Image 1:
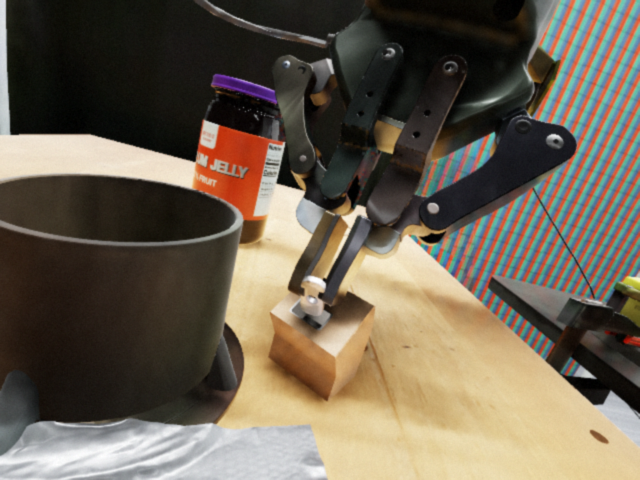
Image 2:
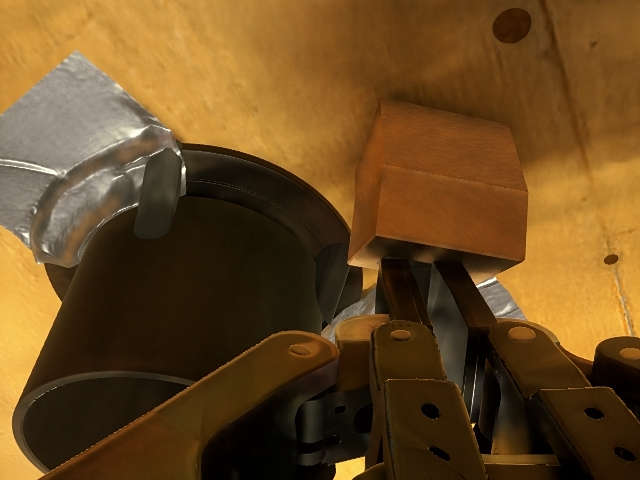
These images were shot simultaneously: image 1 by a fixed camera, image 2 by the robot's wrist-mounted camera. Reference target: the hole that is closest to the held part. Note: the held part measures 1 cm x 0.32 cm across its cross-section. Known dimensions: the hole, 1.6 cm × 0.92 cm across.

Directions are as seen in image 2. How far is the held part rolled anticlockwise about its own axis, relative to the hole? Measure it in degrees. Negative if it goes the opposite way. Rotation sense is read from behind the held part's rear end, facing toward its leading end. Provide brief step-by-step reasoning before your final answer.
Across its leading end, its midline runs from [399, 268] to [430, 267]
Matched to the hole, that would run from [399, 266] to [429, 268]
So it's rolled about 19° anticlockwise
Answer: 19
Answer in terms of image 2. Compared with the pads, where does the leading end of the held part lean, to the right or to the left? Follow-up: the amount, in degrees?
Hard to tell from this view: somewhere between 27° left and 4° right. A closer look or another angle would help.
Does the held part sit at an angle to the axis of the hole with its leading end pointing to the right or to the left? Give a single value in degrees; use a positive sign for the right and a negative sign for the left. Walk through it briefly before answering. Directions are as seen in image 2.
Leading end at [414, 267]
10 mm back along its center line: [415, 306]
If it were straight, that would be at [411, 305]
The difference has a component of 4.5 px to the right
At about 3.99 px/mm, that's 4.5 / 3.99 = 1.1 mm
Its rear end leans asin(1.1 / 10) = 6° that way, so its leading end points to the left
Answer: -6
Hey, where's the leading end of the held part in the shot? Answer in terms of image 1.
[311, 312]
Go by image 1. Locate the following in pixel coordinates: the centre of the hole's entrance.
[310, 312]
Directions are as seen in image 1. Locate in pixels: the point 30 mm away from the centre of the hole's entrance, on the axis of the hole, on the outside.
[305, 267]
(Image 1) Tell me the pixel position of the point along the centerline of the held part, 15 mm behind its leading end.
[313, 292]
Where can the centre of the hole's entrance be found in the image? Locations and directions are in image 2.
[412, 265]
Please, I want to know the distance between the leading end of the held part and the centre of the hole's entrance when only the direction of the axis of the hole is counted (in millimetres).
0.5 mm
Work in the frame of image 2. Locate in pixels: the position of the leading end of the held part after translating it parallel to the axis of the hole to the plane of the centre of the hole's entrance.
[414, 265]
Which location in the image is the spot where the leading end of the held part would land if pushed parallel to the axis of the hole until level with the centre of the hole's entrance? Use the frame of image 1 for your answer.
[311, 312]
